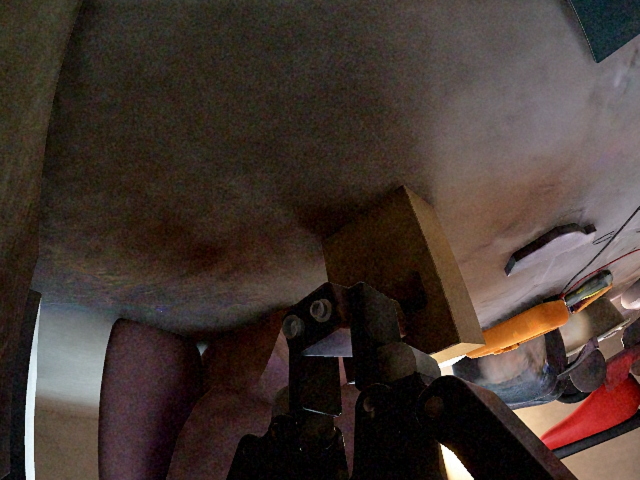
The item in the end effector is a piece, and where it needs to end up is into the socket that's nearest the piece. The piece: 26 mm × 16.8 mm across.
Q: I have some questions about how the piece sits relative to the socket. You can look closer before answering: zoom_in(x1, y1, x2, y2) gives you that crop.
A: zoom_in(240, 210, 490, 460)
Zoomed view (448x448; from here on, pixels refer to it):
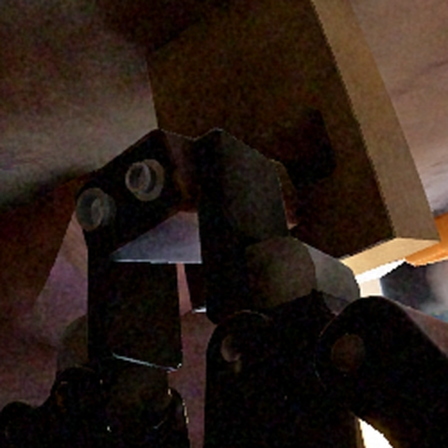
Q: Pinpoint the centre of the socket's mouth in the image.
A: (282, 159)
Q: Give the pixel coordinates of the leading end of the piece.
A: (252, 213)
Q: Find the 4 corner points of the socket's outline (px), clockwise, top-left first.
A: (231, 149), (317, 102), (339, 170), (247, 214)
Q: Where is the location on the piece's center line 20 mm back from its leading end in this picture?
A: (203, 207)
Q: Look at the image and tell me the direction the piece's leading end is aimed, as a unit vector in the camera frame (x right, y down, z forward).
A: [0.67, 0.28, 0.69]
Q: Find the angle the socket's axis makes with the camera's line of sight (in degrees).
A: 34
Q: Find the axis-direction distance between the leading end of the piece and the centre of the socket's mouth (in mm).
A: 2.3
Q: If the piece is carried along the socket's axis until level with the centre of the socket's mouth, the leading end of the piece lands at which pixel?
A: (257, 214)
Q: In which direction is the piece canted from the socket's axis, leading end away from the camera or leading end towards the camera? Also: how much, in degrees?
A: 4° away
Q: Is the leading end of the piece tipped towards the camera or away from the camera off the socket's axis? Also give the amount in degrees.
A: 4° away
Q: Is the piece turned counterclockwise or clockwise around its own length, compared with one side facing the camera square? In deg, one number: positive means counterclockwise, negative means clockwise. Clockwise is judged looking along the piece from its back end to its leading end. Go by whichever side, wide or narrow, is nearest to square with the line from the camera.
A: 34
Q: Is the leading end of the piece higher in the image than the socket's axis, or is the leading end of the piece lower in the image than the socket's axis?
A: Lower
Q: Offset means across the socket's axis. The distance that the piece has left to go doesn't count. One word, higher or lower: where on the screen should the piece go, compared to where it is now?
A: higher
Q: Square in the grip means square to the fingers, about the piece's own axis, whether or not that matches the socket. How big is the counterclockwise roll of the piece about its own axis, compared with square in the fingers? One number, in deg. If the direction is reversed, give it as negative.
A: 5
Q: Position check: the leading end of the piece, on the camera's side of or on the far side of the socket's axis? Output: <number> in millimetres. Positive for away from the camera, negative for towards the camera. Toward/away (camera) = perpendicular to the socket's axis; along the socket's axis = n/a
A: 3.5
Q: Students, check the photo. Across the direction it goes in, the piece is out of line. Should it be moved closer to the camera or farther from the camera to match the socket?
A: Closer
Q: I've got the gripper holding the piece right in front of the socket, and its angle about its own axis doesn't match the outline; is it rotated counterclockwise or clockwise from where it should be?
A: It's rotated 8° counterclockwise from where it should be.
